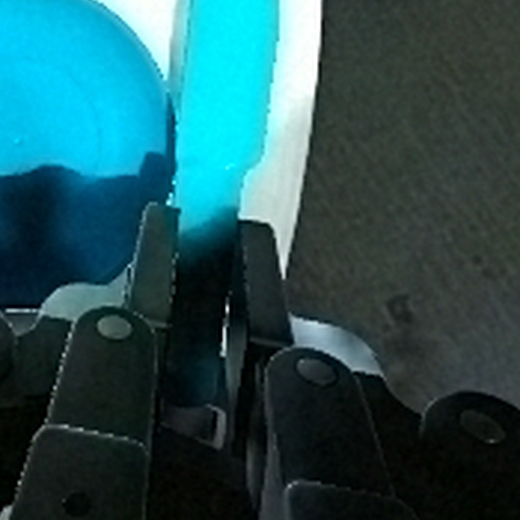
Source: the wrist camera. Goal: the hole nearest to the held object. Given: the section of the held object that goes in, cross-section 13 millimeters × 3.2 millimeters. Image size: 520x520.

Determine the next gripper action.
Tilt the held object's tail end 10° to the right, pivoting on its leading end. Roll it 5° clockwise, as seen from its tail end. Then guide it straight in.
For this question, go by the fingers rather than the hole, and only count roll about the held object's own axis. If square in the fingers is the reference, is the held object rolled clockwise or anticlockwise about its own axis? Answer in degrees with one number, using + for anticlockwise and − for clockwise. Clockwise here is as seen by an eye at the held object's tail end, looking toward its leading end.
-1
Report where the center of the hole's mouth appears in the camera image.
(173, 409)
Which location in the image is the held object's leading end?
(182, 404)
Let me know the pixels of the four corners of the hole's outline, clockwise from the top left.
(136, 377), (219, 411), (214, 444), (126, 406)
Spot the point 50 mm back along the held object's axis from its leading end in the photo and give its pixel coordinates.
(207, 187)
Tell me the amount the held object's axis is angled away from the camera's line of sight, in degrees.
48°
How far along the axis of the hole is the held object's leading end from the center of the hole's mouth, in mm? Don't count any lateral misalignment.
1.4 mm
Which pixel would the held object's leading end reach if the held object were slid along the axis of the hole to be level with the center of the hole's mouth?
(180, 409)
